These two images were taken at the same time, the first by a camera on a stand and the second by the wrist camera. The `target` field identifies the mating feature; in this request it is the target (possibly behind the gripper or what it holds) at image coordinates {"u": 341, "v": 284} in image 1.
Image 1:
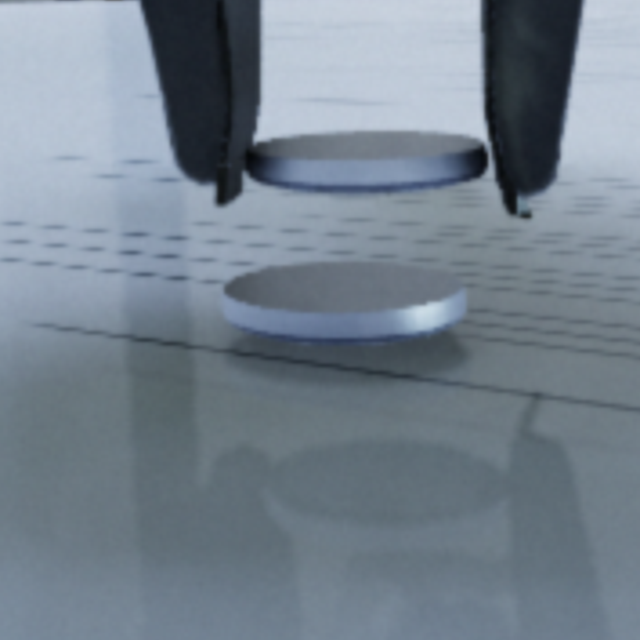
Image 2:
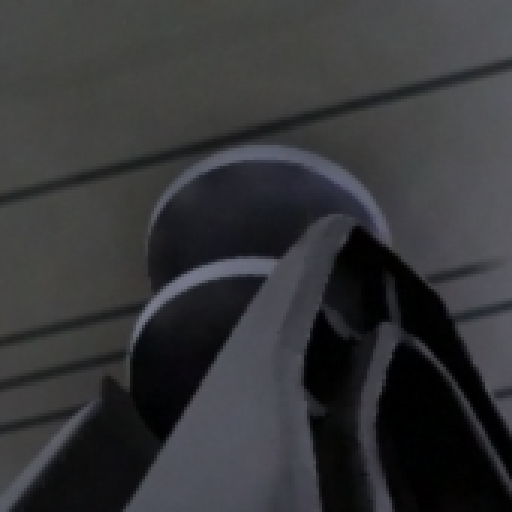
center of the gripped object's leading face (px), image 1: (365, 181)
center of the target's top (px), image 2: (266, 265)
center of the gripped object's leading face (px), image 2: (257, 356)
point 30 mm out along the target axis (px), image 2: (245, 501)
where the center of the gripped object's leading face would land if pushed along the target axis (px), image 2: (263, 298)
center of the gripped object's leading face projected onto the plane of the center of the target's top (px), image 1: (371, 279)
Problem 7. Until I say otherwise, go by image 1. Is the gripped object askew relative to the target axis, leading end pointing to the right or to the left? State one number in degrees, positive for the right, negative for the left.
-1
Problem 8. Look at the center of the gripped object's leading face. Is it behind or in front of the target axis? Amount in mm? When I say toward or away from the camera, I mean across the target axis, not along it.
behind, 1.9 mm
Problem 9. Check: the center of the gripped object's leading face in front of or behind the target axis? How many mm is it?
behind, 1.9 mm
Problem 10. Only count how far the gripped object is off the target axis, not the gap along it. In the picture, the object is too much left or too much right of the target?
Too much right
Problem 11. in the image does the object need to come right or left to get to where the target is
left
